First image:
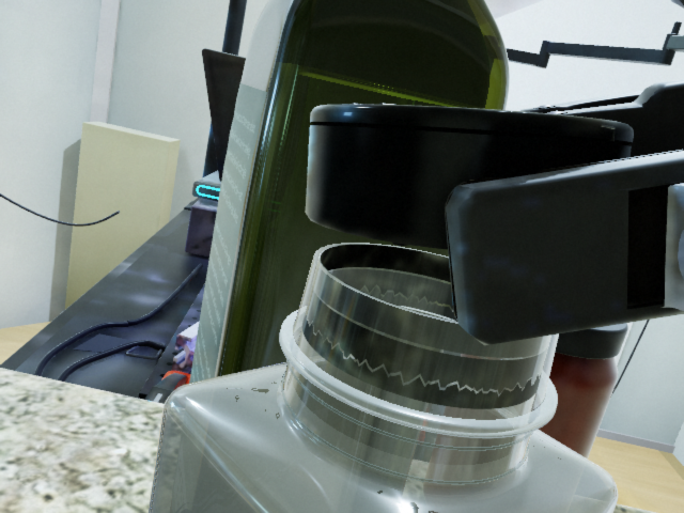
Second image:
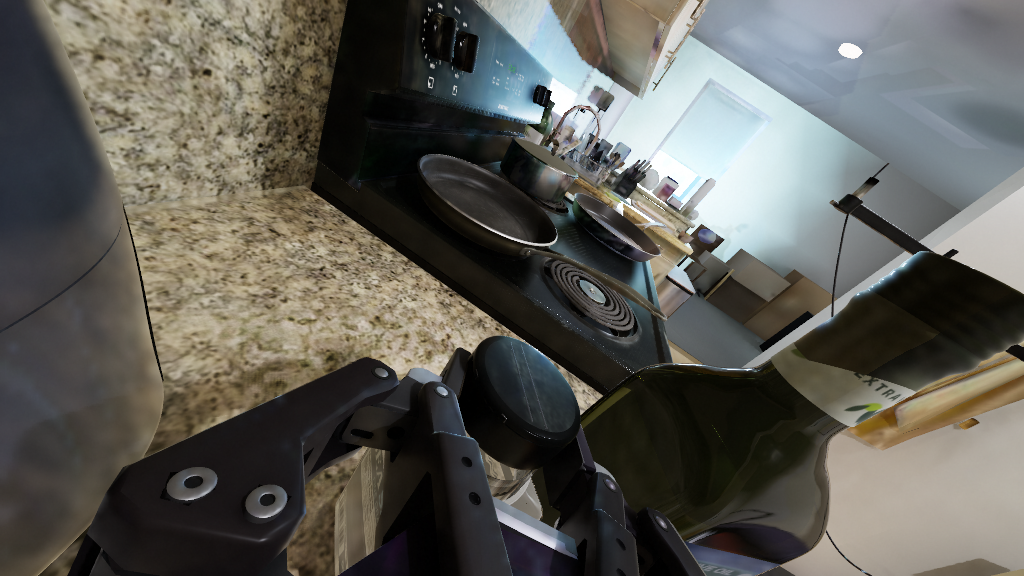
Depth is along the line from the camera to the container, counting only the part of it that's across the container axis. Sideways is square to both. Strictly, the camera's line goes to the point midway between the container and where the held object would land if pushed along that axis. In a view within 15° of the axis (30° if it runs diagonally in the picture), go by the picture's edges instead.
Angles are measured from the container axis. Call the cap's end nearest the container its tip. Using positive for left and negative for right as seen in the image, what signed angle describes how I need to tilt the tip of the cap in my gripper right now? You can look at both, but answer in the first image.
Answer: 9°

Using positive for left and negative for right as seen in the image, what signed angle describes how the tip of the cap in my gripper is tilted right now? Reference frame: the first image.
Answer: -9°

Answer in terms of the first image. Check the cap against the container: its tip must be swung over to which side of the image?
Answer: Left

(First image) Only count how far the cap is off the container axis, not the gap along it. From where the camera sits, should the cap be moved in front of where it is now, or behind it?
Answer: behind
